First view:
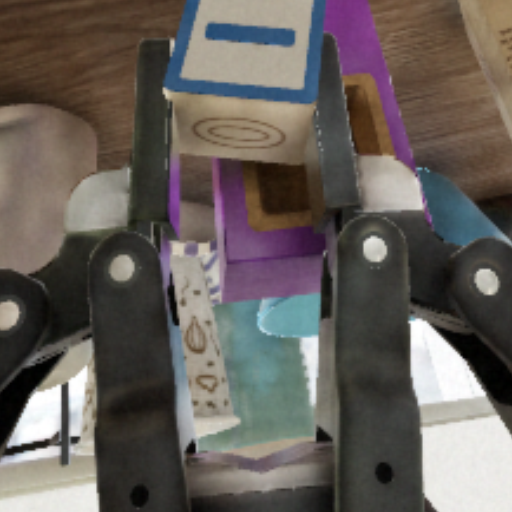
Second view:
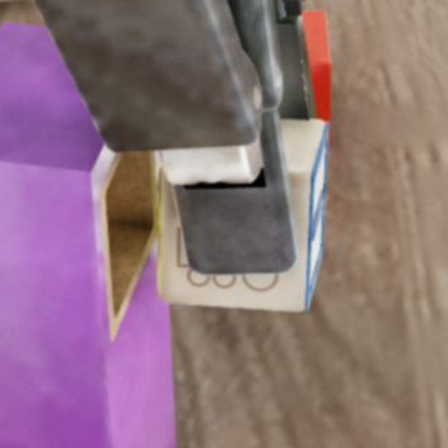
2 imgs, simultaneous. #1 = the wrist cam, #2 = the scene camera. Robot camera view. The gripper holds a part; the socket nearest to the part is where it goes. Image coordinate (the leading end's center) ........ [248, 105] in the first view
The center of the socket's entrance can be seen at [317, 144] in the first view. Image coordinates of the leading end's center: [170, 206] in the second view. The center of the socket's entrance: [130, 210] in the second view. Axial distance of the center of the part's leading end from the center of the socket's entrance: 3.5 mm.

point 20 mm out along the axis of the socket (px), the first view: [331, 101]
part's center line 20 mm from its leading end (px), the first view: [248, 58]
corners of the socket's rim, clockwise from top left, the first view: [247, 91], [364, 84], [394, 203], [261, 215]
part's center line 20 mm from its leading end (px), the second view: [267, 214]
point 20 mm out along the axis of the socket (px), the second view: [230, 222]
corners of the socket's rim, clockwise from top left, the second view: [147, 100], [154, 229], [114, 322], [104, 189]
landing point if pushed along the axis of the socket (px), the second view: [153, 204]
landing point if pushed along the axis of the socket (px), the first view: [247, 112]
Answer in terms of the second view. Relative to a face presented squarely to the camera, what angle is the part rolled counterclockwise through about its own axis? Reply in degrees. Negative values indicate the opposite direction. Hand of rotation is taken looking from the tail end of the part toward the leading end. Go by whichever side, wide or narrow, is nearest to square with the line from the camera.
23
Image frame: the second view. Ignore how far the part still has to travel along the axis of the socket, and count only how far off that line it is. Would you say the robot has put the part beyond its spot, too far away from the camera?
Yes
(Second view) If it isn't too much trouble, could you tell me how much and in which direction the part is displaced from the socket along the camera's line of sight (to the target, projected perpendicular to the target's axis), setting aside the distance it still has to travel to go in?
19 mm away from the camera
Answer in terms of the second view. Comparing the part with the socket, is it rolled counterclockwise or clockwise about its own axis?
clockwise
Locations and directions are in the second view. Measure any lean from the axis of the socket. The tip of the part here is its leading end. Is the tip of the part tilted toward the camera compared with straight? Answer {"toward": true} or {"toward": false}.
{"toward": true}
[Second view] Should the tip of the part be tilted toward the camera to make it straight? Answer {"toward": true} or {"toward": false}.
{"toward": false}
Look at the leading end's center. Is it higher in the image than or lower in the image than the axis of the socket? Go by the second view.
higher
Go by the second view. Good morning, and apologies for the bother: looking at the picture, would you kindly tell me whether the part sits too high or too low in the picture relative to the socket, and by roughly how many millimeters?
Too high, by 2 mm
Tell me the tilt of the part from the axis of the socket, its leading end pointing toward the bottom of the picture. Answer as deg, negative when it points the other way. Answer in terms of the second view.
2
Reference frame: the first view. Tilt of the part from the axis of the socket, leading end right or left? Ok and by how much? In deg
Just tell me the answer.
4 degrees right
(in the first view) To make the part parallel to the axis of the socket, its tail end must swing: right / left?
right
